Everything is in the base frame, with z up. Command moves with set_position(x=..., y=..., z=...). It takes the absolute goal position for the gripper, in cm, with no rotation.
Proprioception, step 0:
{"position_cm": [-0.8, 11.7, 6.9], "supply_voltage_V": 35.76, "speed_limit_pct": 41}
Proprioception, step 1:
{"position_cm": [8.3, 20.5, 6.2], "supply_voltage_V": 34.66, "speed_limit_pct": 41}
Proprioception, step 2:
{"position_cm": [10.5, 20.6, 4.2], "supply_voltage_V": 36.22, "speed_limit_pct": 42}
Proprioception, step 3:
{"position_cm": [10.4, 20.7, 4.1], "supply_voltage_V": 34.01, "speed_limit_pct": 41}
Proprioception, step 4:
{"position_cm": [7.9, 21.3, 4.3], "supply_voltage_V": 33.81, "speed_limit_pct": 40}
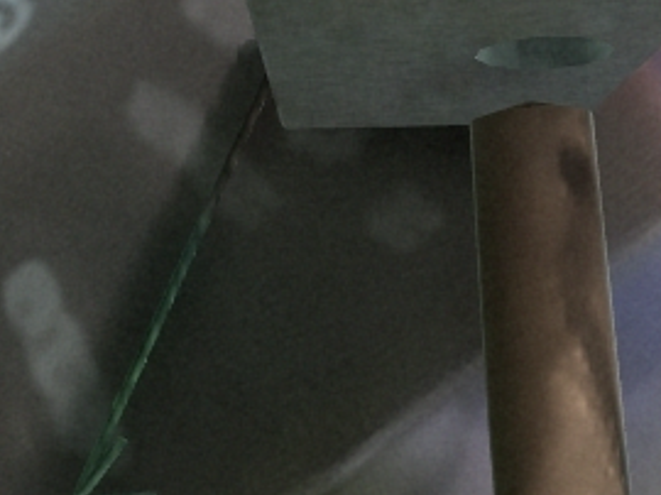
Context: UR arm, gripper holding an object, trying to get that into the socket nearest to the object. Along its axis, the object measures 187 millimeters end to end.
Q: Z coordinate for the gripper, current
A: 4.3 cm

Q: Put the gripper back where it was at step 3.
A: set_position(x=10.4, y=20.7, z=4.1)

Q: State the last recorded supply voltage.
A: 33.81 V

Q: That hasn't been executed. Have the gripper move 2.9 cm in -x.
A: set_position(x=5.0, y=21.3, z=4.3)
